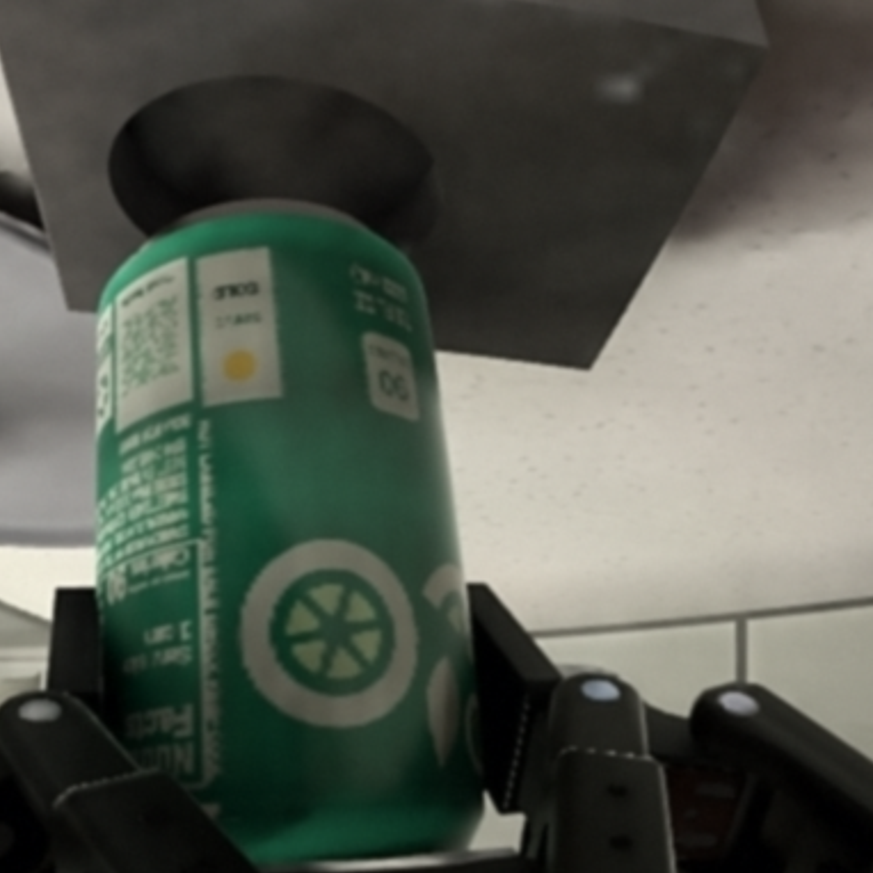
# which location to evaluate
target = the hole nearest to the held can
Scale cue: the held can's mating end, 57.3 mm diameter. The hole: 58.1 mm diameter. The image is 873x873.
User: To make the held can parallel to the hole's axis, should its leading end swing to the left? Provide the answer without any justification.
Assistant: no
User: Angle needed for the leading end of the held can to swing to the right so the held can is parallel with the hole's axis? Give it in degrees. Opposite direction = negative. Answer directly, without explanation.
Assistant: +10
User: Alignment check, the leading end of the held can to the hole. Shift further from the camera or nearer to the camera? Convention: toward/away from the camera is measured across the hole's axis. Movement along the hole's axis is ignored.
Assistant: nearer
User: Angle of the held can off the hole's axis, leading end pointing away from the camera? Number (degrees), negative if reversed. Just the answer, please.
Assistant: +1
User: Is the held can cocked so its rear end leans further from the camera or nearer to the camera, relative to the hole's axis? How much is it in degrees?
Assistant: 1° nearer
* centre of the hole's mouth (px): (274, 192)
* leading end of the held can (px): (258, 276)
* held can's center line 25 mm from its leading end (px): (268, 400)
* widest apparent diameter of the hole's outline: 336 px
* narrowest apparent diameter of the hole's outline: 205 px
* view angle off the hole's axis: 52°
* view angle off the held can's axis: 56°
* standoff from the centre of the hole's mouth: 9.0 mm
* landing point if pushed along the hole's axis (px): (263, 235)
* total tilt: 10°
